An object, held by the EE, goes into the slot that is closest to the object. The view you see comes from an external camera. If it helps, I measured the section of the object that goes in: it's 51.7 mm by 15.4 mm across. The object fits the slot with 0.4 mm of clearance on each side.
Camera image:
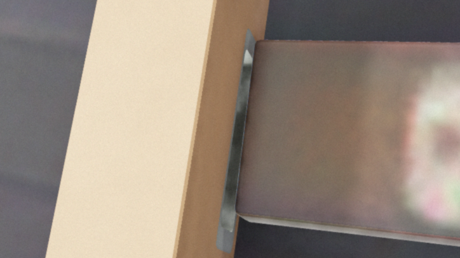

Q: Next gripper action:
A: Shift the object 3.5 mm toward the bottom of the picture and 1.2 mm further from the camera. Then guide it straight in.

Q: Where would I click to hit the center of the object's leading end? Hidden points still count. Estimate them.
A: (248,129)

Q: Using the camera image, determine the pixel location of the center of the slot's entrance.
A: (239,140)

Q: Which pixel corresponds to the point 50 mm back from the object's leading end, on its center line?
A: (435,142)

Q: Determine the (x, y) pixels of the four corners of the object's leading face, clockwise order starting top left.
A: (253,38), (263,56), (242,220), (230,212)

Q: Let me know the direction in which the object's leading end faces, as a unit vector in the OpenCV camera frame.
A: [-0.92, -0.06, 0.39]

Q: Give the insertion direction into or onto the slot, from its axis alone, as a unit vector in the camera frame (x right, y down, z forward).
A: [-0.92, -0.07, 0.37]

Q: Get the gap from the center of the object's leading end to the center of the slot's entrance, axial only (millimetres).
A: 2.6 mm

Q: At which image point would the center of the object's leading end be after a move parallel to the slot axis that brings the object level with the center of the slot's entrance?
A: (239,128)

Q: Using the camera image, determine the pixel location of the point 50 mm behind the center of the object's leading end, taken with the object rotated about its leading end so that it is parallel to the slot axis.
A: (435,145)

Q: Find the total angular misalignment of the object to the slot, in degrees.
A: 1.2 degrees
